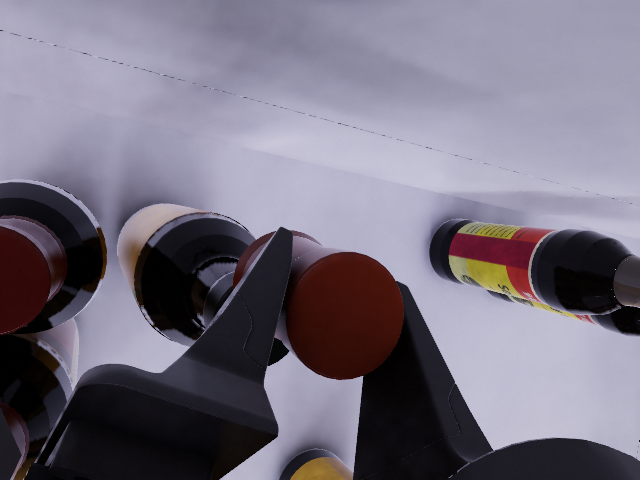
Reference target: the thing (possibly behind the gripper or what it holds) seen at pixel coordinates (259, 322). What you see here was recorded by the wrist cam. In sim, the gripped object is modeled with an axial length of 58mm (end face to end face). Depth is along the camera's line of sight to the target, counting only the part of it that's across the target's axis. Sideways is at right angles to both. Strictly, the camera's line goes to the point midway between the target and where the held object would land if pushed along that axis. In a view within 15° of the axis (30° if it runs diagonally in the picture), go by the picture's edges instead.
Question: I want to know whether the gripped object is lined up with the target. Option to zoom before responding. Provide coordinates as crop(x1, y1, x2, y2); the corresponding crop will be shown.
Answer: crop(150, 160, 450, 460)
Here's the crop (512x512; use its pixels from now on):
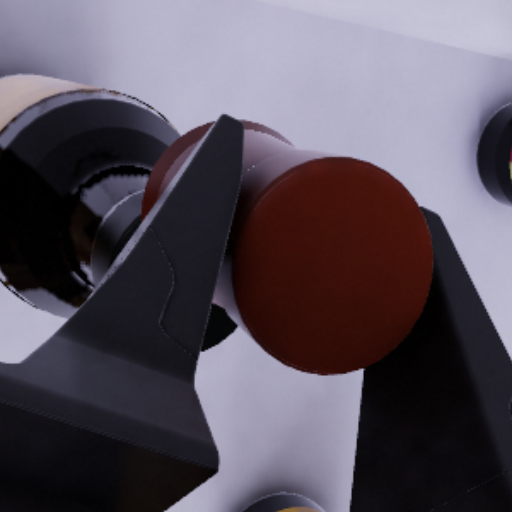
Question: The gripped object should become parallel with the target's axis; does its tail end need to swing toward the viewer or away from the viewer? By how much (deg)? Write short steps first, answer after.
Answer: If it were straight, the gripped object would be seen about 23° from end-on
It's seen about 18° from end-on
Its tail end leans 23 - 18 = 5° toward the viewer, so its leading end points away from the viewer
So: 5° away
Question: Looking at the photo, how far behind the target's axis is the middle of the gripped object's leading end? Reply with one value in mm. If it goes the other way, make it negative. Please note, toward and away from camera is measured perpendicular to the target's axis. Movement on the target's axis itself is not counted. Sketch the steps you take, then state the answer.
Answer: Leading end at (233, 212), target at (186, 278)
Gap along the axis ≈ 3.6 mm
Pushed straight on, it lands at (227, 210)
Its miss has a component of 1.6 px away from the viewer
Scale that way ≈ 4.4 px/mm
Offset = 1.6 / 4.4 = 0.4 mm
So: 0.4
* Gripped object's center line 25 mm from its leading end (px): (271, 230)
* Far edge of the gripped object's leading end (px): (308, 256)
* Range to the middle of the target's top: 19.2 cm
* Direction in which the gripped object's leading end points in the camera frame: [-0.34, -0.05, 0.94]
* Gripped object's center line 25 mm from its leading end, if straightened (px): (282, 234)
